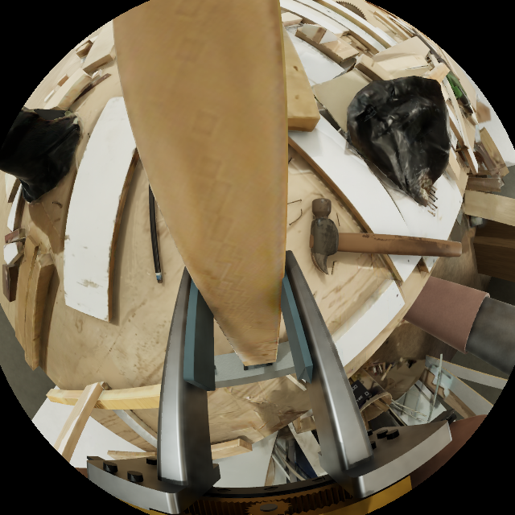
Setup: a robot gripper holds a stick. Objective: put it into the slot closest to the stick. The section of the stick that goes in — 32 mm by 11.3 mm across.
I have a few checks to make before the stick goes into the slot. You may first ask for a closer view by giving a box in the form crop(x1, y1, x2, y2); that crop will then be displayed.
crop(200, 280, 310, 390)
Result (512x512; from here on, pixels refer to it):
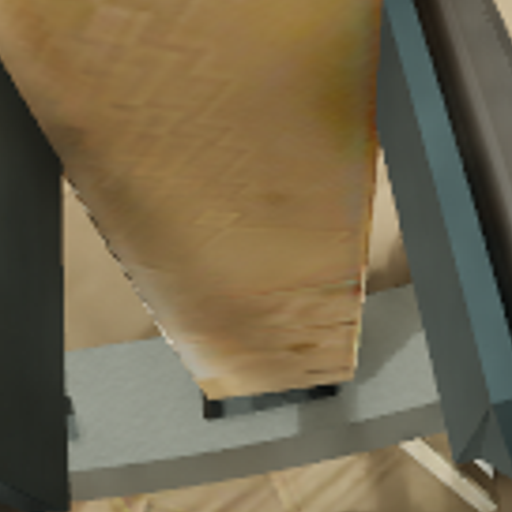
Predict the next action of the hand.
Tilt the stick's back end 5° away from the camera, pivoting on its leading end. Roll it 4° counterclockwise, as seen from its back end. Shift the stick 3.3 mm left and 1.9 mm away from the camera. Then push it straight in.
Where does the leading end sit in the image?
(277, 367)
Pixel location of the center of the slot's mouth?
(267, 385)
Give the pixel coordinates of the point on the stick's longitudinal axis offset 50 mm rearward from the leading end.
(261, 308)
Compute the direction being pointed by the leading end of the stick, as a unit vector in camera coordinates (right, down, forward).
[0.06, 0.67, 0.74]
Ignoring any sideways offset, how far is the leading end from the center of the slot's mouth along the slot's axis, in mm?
Can't tell exactly from this far: about 16 to 39 mm. A closer look would settle it.
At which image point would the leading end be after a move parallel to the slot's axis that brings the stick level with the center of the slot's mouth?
(283, 389)
